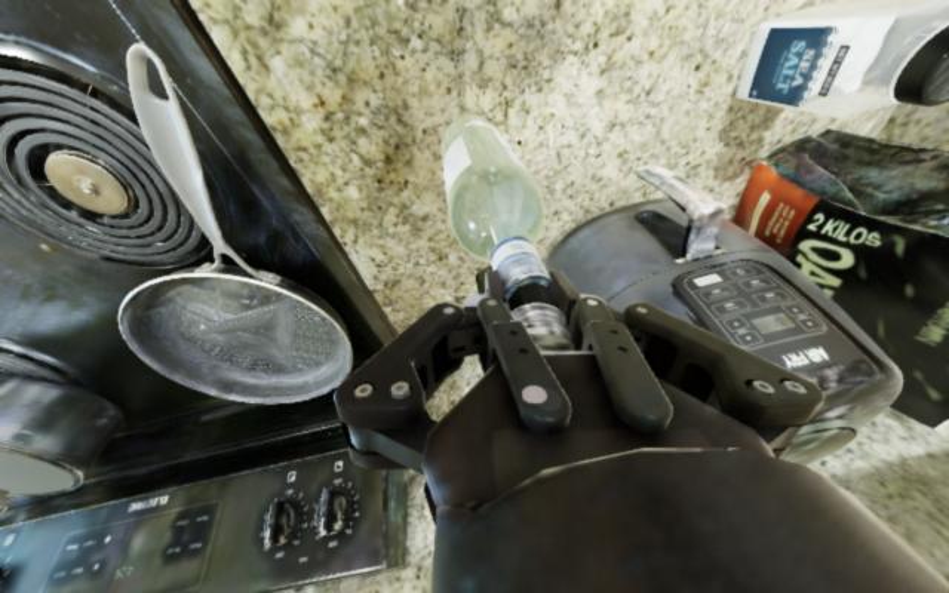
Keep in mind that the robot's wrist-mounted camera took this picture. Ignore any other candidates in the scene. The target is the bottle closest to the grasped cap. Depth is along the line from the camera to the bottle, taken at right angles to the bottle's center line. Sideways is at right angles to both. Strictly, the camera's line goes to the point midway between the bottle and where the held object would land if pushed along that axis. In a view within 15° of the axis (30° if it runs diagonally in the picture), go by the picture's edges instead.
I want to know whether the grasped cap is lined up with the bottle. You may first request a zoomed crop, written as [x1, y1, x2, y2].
[440, 250, 590, 400]
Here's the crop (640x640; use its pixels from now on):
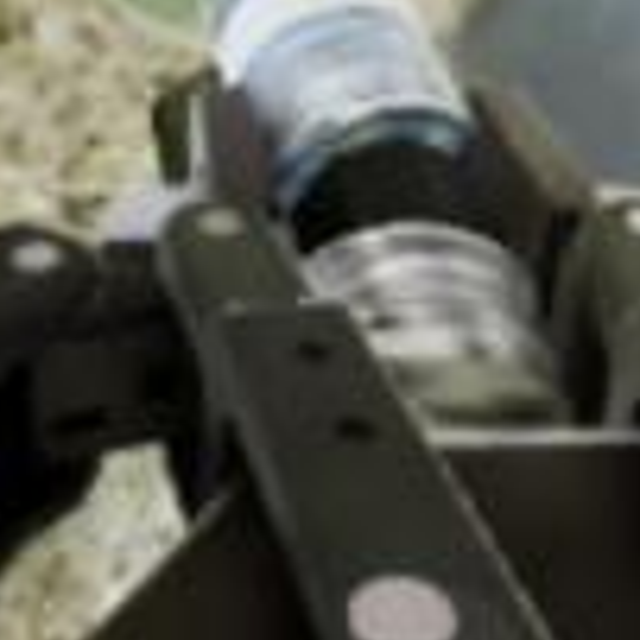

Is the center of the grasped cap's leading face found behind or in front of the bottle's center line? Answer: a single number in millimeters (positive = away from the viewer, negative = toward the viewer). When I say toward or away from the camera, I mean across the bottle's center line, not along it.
-4.7

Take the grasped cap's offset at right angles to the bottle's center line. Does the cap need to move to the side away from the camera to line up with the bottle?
Yes

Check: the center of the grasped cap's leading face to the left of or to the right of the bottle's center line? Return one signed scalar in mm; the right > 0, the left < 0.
-2.9

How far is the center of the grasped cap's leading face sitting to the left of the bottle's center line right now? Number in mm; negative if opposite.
2.9

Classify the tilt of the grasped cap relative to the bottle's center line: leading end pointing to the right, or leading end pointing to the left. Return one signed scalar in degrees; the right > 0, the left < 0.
6

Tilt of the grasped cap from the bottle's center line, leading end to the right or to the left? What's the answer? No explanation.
right

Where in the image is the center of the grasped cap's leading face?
[397, 318]

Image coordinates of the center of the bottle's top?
[415, 294]

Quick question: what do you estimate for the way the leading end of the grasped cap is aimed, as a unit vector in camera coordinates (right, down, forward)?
[-0.01, -0.66, 0.75]

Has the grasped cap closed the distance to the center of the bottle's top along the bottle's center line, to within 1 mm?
no

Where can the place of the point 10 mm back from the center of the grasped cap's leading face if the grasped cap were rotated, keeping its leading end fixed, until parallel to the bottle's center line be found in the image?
[422, 387]

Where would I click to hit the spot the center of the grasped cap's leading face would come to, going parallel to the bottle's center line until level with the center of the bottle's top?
[381, 277]
